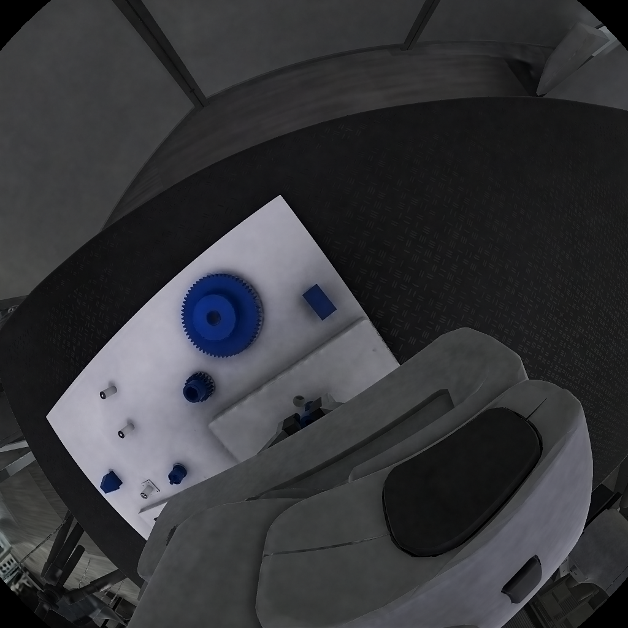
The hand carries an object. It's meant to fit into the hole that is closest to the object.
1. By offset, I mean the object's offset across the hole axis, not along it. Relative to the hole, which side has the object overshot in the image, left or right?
Right

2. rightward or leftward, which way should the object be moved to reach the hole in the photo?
leftward

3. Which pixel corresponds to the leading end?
[311, 405]

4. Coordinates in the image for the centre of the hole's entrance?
[299, 401]

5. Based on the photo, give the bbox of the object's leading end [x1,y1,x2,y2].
[305, 400, 316, 410]

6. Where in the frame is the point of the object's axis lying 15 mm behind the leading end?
[310, 415]

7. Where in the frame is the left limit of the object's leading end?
[305, 405]

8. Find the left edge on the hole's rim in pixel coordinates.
[292, 400]

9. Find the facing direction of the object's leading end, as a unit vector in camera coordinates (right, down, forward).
[0.02, -0.11, 0.99]

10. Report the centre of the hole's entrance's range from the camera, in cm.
21.1 cm

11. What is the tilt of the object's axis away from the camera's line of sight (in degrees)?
25

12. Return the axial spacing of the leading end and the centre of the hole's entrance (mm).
2.5

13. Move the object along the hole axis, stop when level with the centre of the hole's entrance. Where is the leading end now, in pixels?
[311, 404]
